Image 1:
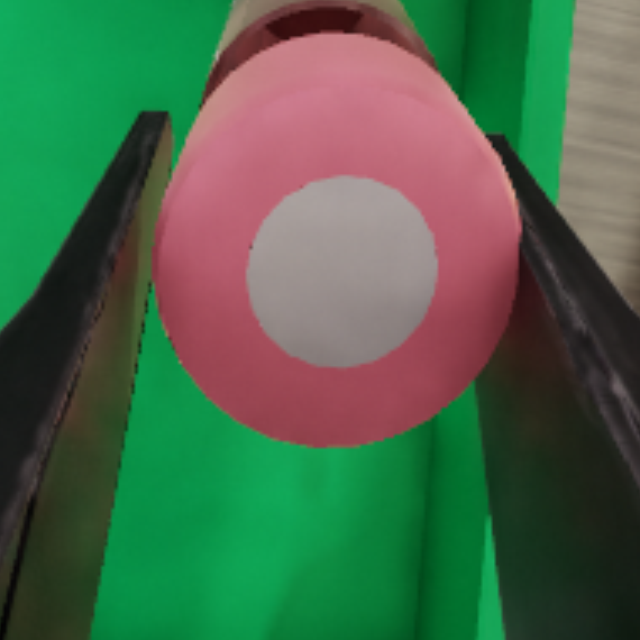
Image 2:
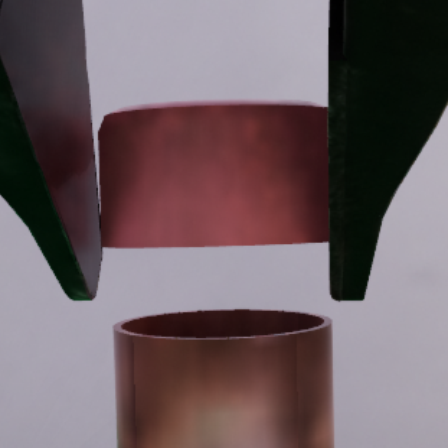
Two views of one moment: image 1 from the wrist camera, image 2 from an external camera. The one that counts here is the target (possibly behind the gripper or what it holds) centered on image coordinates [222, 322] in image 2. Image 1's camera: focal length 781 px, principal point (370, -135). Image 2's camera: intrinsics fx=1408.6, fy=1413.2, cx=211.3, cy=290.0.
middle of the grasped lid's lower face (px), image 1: (332, 184)
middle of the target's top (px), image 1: (325, 121)
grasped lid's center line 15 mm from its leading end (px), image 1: (338, 231)
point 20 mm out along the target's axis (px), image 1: (331, 175)
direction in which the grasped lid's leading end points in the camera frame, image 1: [-0.10, 0.01, 1.00]
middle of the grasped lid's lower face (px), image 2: (221, 243)
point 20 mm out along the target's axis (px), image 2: (219, 216)
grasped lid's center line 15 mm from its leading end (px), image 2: (219, 162)
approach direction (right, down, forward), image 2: [0.03, 0.99, 0.11]
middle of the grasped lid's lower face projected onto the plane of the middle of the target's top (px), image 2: (223, 325)
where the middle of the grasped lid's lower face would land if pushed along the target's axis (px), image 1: (328, 142)

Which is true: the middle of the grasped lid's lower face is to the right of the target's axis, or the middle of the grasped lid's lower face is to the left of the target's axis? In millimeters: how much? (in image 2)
right, 0.2 mm

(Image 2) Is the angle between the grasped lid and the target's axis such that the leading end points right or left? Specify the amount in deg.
0.0 degrees

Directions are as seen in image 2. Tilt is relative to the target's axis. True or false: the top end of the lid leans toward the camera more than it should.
False

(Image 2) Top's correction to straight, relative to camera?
3.3° toward the camera.

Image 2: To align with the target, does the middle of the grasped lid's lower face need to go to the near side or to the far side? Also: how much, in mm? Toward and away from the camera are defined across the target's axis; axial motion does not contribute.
far side, 3.5 mm

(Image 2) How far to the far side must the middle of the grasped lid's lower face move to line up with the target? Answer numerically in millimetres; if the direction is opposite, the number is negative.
+3.5

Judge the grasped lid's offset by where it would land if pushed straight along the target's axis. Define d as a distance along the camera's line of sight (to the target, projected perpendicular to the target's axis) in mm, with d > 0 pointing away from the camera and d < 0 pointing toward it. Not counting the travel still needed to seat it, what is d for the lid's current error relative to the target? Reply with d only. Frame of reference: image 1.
3.5

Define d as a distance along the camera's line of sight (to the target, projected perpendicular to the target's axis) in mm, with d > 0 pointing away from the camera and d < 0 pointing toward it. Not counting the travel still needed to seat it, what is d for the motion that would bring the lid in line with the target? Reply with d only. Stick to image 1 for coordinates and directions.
-3.5
